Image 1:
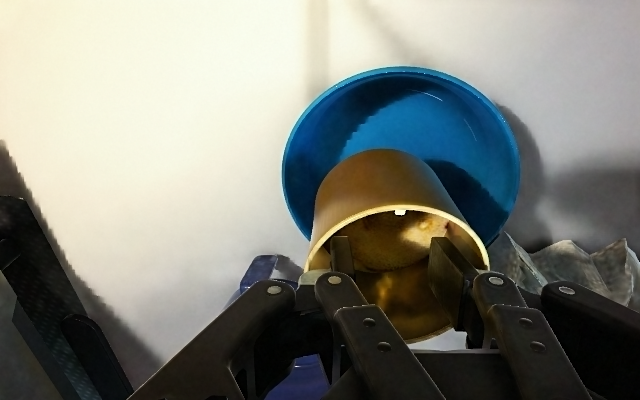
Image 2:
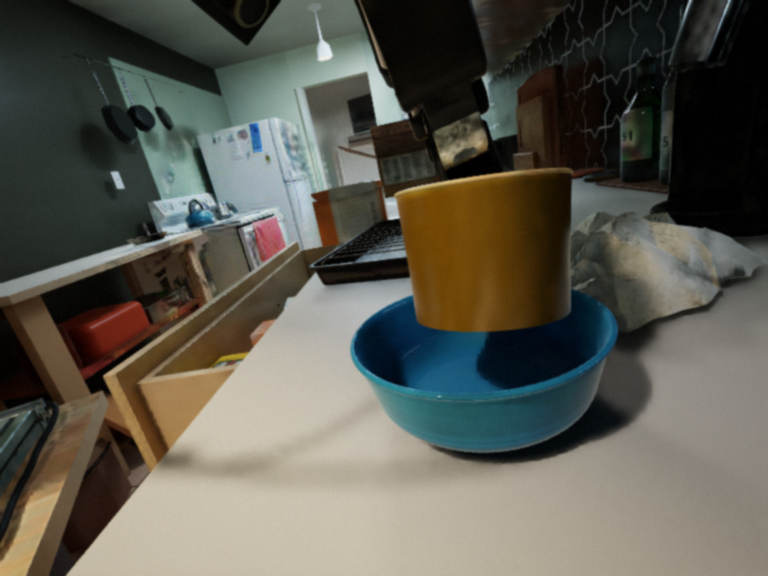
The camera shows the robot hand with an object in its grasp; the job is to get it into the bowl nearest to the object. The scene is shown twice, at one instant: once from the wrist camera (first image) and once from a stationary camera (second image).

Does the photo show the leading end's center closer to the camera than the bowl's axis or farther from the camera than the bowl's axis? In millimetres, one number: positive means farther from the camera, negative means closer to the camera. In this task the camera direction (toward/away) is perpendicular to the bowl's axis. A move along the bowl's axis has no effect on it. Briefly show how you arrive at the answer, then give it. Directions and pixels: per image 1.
Image 1: leading end at [378, 207], bowl at [394, 187]
Image 2: leading end at [489, 311], bowl at [471, 321]
Let g be the gap along the axis, d the offset away from image 1's camera, and s the offset to the right in image 1
s ≈ -7.3 mm
In image 1 it looks 10.2 mm out along the axis: 0.45 g + 0.89 d + 0.04 s = 10.2
In image 2 it looks 3.3 mm out along the axis: 0.91 g + 0.01 d + 0.42 s = 3.3
Solving: g = 6.9 mm, d = 8.3 mm
Final answer: 8.3

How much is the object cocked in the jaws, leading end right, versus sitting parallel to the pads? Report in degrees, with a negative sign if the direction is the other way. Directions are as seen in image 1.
1

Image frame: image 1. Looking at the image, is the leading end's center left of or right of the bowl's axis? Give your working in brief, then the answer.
Leading end at [378, 207], bowl at [394, 187]
Gap along the axis ≈ 6.9 mm
Pushed straight in, it lands at [379, 201]
Its miss has a component of 14.5 px left
Scale that way ≈ 1.98 px/mm
Offset = 14.5 / 1.98 = 7.3 mm
Final answer: left

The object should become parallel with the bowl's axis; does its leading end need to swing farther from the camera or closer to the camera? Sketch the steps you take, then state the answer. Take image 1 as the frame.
Leading end at [378, 207]
50 mm back along its center line: [392, 276]
If it were straight, that would be at [373, 270]
The difference has a component of 5.4 px farther from the camera
At about 2.0 px/mm, that's 5.4 / 2.0 = 2.7 mm
Its rear end leans asin(2.7 / 50) = 3° that way, so its leading end points closer to the camera
Final answer: farther

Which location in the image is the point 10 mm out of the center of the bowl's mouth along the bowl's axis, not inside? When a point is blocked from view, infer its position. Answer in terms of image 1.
[394, 197]

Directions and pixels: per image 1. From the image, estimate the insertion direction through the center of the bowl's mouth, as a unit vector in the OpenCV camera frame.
[0.17, -0.47, 0.86]

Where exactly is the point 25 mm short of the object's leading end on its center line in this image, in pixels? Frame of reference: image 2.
[485, 256]

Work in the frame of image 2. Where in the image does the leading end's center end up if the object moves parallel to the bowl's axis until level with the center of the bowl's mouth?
[491, 326]

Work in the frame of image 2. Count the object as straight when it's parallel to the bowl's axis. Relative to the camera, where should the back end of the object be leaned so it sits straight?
Toward the camera
